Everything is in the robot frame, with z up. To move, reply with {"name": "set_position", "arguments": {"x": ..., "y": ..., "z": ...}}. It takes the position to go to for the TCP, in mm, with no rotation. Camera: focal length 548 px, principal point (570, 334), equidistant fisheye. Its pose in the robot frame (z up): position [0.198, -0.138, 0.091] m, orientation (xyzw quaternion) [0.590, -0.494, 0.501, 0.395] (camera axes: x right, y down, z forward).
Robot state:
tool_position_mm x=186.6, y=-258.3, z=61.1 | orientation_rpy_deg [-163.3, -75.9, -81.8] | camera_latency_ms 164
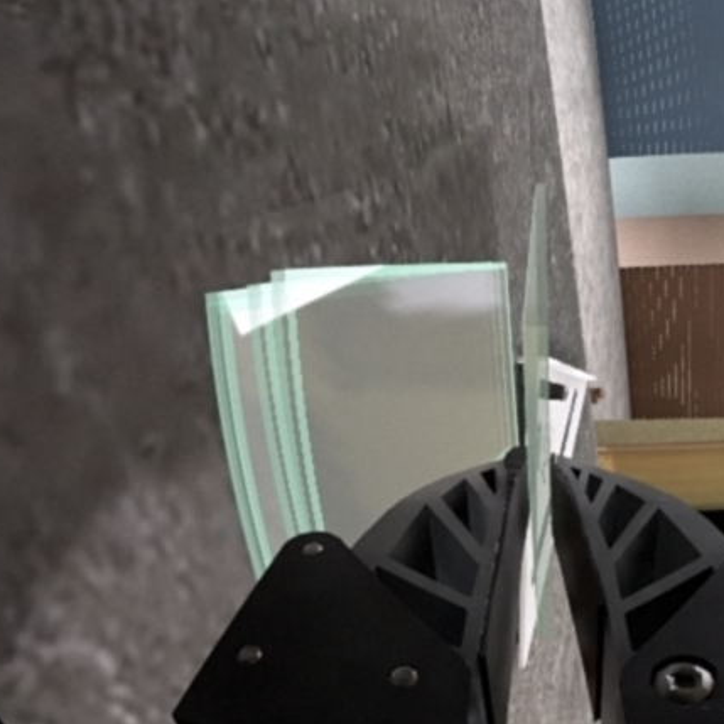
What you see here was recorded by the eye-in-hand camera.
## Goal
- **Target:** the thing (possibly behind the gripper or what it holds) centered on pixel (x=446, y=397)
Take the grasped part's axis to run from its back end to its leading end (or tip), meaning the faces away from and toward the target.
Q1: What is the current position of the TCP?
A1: x=186.6, y=-258.3, z=61.1
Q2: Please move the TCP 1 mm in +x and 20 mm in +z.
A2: {"name": "set_position", "arguments": {"x": 187.6, "y": -258.3, "z": 81.1}}
